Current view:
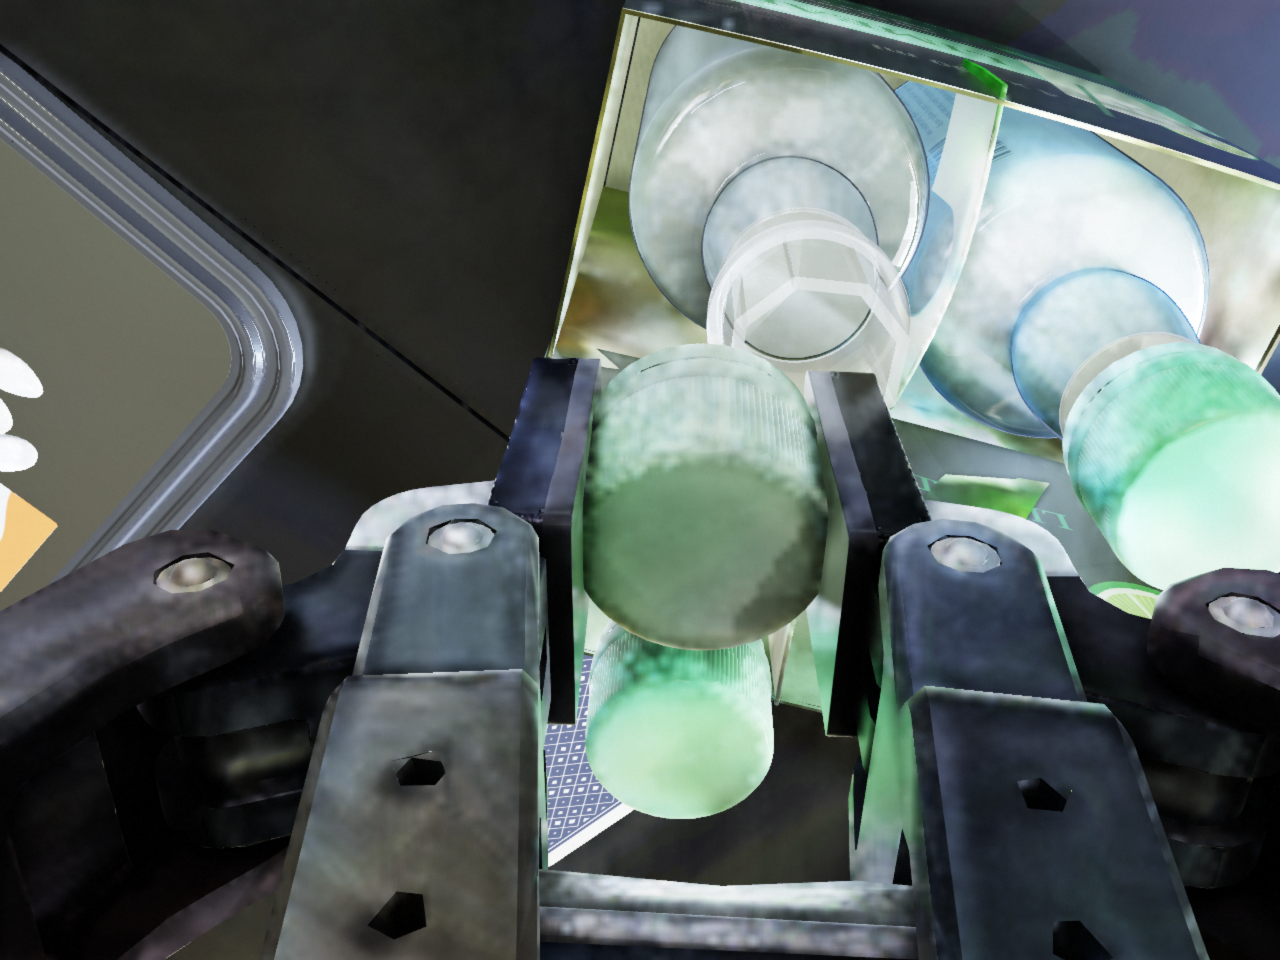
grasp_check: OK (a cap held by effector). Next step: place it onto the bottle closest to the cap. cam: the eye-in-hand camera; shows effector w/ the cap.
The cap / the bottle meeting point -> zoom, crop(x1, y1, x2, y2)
crop(330, 110, 1040, 820)
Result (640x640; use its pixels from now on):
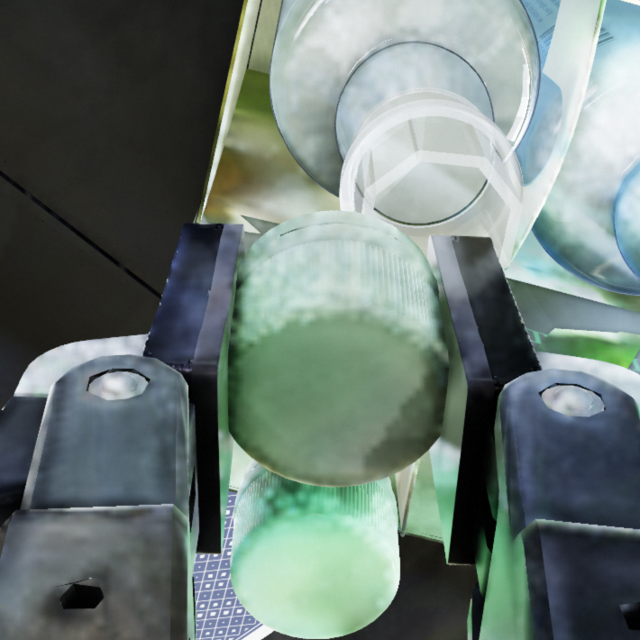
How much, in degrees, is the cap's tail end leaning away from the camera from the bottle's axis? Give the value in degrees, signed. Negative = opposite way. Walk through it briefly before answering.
If it were straight, the cap would be seen about 27° from end-on
It's seen about 32° from end-on
Its tail end leans 32 - 27 = 5° further from the camera, so its leading end points nearer to the camera
Final answer: 5
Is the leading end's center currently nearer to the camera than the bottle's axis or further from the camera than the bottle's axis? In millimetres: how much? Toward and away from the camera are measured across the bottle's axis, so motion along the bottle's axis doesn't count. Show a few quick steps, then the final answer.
Leading end at (333, 301), bottle at (438, 228)
Gap along the axis ≈ 6.9 mm
Pushed straight on, it lands at (333, 277)
Its miss has a component of 35.4 px further from the camera
Scale that way ≈ 7.3 px/mm
Offset = 35.4 / 7.3 = 4.8 mm
Final answer: further, 4.8 mm
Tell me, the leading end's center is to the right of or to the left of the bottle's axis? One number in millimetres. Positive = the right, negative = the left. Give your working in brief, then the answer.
Leading end at (333, 301), bottle at (438, 228)
Gap along the axis ≈ 6.9 mm
Pushed straight on, it lands at (333, 277)
Its miss has a component of 110.0 px to the left
Scale that way ≈ 8.05 px/mm
Offset = 110.0 / 8.05 = 13.7 mm
Final answer: -13.7
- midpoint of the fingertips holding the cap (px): (333, 303)
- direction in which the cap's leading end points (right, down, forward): [0.03, -0.56, 0.83]
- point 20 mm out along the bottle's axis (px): (456, 301)
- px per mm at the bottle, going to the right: 8.2
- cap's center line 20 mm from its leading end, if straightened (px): (334, 388)
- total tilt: 5°
